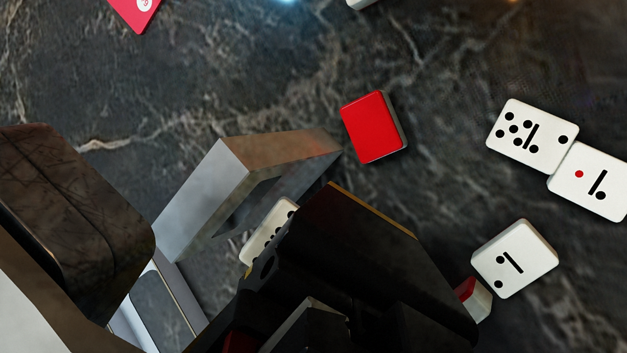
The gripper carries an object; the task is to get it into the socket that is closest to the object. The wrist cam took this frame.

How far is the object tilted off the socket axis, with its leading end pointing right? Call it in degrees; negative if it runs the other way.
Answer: -13

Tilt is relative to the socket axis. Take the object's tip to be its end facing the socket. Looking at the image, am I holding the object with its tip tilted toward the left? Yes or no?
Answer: Yes

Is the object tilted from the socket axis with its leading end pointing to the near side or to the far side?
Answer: Near side

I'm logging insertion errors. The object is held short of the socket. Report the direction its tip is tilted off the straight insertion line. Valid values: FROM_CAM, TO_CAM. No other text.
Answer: TO_CAM

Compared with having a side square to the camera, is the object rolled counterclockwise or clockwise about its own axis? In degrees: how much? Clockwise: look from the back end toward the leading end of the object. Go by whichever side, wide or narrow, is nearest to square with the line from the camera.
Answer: Counterclockwise, 9°

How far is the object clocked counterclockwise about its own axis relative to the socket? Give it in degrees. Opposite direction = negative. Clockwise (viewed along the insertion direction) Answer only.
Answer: -22

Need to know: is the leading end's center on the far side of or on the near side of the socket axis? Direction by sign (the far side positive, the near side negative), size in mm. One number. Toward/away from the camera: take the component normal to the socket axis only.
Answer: 0

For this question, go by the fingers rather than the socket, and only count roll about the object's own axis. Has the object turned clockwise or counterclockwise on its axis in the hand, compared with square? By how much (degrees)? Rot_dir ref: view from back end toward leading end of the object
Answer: Clockwise, 22°

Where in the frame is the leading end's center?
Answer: [260, 224]

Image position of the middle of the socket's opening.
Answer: [246, 206]

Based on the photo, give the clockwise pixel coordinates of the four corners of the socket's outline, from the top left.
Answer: [260, 181], [282, 174], [235, 228], [209, 239]

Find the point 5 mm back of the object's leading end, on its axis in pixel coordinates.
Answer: [270, 232]

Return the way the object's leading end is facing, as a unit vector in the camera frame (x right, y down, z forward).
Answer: [-0.80, -0.60, -0.08]

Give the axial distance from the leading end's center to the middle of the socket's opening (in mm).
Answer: 9 mm

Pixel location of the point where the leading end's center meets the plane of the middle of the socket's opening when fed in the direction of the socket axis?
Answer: [245, 207]
